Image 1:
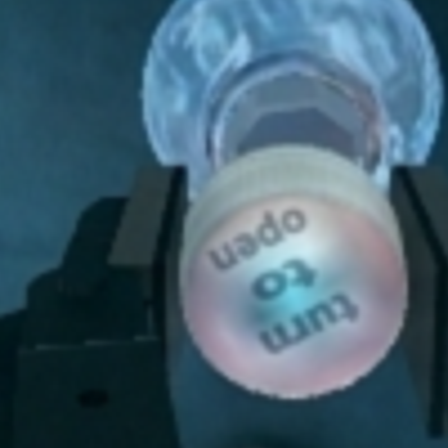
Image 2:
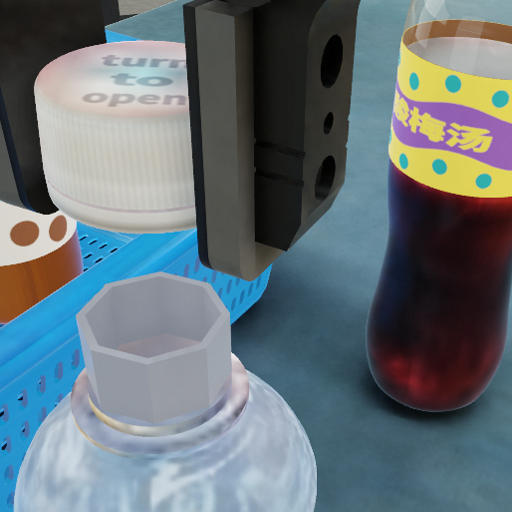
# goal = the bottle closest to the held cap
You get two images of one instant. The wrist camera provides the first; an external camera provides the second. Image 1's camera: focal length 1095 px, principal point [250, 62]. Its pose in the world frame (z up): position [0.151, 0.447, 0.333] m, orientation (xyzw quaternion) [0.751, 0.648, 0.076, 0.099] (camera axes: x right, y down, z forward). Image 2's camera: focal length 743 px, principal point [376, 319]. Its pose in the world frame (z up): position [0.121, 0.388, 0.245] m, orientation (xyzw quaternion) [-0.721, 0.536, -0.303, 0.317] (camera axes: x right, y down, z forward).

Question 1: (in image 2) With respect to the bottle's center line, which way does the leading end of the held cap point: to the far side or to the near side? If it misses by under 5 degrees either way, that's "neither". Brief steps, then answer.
Leading end at [157, 181]
10 mm back along its center line: [149, 119]
If it were straight, that would be at [151, 119]
The difference has a component of 0.0 px to the far side
At about 2.89 px/mm, that's 0.0 / 2.89 = 0.0 mm
Its rear end leans asin(0.0 / 10) = 0° that way
Final answer: neither
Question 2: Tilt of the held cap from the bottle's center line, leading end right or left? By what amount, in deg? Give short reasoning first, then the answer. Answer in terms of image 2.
Leading end at [157, 181]
10 mm back along its center line: [149, 119]
If it were straight, that would be at [151, 119]
The difference has a component of 1.5 px left
At about 7.16 px/mm, that's 1.5 / 7.16 = 0.2 mm
Its rear end leans asin(0.2 / 10) = 1° that way, so its leading end points right
Final answer: Right, 1 degree
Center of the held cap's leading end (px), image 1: [290, 246]
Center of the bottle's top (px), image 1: [297, 171]
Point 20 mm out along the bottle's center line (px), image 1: [300, 218]
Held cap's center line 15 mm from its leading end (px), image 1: [294, 293]
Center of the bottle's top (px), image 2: [153, 314]
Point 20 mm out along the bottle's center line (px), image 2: [142, 213]
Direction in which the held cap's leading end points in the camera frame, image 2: [-0.08, 0.78, 0.62]
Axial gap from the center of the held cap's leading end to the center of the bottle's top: 25.2 mm
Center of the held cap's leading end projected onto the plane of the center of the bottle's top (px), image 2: [169, 310]
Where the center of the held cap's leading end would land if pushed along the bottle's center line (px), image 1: [287, 183]
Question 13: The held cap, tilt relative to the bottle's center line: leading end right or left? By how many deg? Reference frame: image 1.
Left, 1 degree
